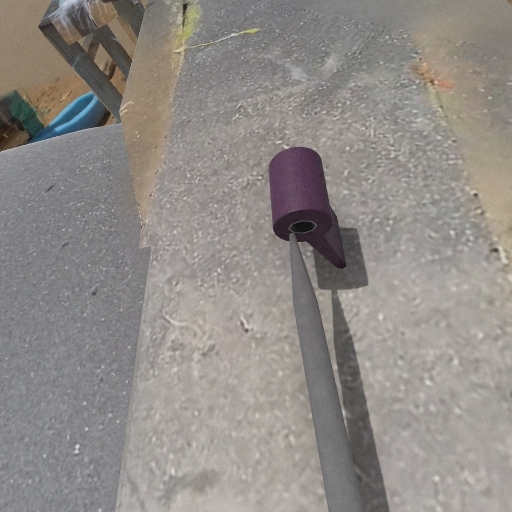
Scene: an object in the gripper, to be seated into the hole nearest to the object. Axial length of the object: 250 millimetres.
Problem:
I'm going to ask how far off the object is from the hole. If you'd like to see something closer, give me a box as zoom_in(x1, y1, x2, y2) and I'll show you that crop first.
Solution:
zoom_in(260, 210, 360, 310)
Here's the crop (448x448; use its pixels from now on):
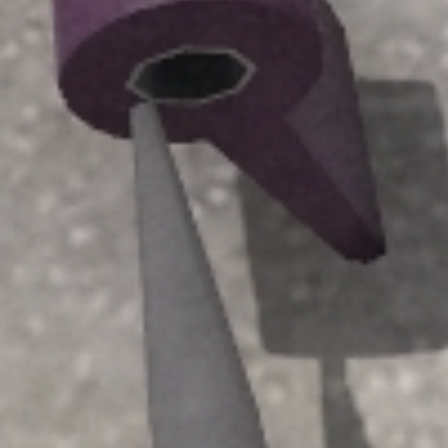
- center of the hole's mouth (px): (190, 76)
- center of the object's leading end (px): (143, 108)
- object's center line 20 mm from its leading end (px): (190, 353)
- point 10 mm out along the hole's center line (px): (204, 189)
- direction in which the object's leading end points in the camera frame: [-0.13, -0.93, 0.34]
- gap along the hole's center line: 1.4 mm
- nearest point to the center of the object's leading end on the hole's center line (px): (192, 92)
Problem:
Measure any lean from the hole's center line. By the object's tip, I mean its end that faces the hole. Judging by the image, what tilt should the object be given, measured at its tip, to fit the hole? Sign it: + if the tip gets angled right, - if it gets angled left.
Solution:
4°
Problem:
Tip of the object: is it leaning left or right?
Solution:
Left.
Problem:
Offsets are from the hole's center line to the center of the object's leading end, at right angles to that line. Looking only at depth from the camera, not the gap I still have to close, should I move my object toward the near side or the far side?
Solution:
Toward the near side.
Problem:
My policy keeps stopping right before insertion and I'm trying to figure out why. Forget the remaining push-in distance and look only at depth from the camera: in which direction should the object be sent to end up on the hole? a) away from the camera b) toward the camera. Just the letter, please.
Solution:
b
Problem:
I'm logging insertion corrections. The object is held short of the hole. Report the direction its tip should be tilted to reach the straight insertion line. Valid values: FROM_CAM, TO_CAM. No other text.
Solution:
FROM_CAM
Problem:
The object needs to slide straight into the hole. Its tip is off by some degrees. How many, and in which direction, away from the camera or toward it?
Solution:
9 degrees, toward the camera.
